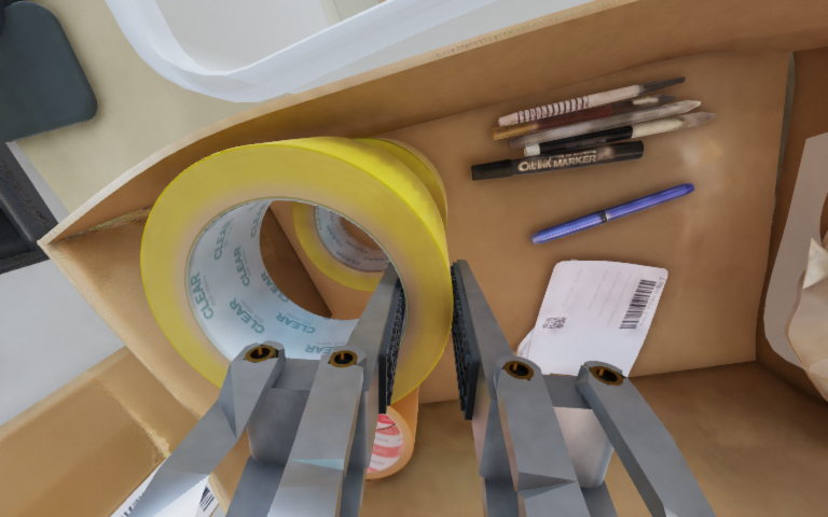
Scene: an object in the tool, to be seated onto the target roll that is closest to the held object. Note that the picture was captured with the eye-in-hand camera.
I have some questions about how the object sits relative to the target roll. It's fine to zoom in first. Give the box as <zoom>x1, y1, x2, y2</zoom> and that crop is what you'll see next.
<zoom>110, 0, 490, 380</zoom>
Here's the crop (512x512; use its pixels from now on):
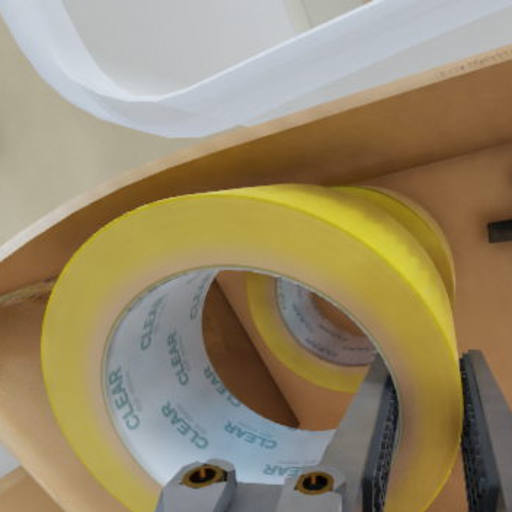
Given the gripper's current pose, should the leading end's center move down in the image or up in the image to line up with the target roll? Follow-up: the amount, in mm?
1.2 mm down
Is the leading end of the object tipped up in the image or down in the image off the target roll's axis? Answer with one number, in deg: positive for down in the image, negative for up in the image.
-3
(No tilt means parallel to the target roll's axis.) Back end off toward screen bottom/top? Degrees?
Toward screen bottom, 3°
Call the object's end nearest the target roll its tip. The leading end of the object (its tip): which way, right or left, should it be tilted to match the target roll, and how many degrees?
Right, 3°
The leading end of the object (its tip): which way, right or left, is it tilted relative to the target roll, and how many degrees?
Left, 3°
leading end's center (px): [309, 337]
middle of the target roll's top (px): [348, 298]
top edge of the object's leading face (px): [293, 183]
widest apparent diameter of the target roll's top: 217 px
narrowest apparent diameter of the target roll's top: 201 px
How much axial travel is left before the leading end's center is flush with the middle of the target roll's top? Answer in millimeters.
Can't tell exactly from this far: probably 53 to 79 mm. A closer look would settle it.
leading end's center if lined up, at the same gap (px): [308, 339]
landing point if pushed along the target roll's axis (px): [349, 296]
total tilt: 4°
